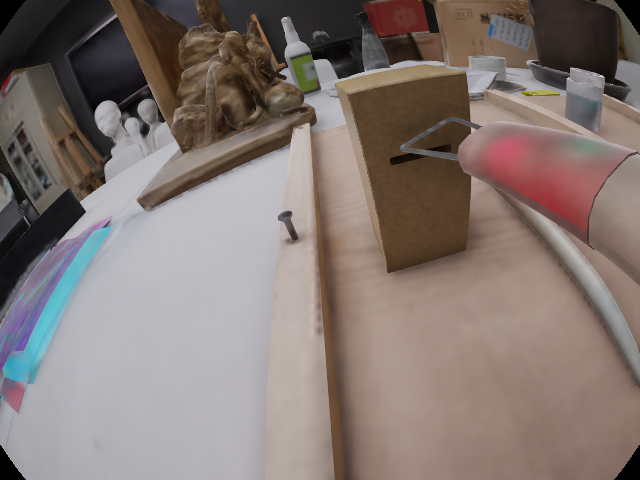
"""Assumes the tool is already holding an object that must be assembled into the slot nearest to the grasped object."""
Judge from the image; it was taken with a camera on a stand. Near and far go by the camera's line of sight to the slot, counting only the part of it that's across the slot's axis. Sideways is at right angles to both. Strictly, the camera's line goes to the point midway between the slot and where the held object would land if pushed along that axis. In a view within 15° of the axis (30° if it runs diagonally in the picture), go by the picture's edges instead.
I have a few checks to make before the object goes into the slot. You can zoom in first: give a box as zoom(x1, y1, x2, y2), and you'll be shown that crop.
zoom(290, 0, 560, 270)
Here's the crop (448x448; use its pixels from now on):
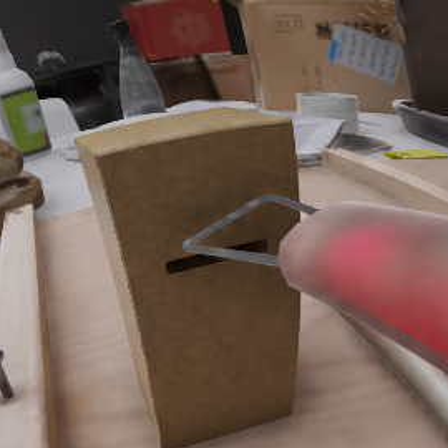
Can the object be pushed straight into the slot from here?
No. Tilt the object's back end 9° toward the bottom of the picture and 10° to the far side, pivoting on its leading end. Turn it 17° clockwise, as seen from its back end. Move the object 6.5 mm toward the bottom of the picture and 5.8 mm to the far side. Then slide it straight in.
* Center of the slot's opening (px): (218, 255)
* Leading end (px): (224, 220)
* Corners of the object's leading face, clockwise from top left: (180, 243), (262, 194), (265, 199), (183, 248)
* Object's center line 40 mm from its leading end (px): (348, 251)
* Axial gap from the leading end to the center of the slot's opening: 2.6 mm
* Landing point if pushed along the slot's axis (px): (219, 216)
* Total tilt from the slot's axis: 14°
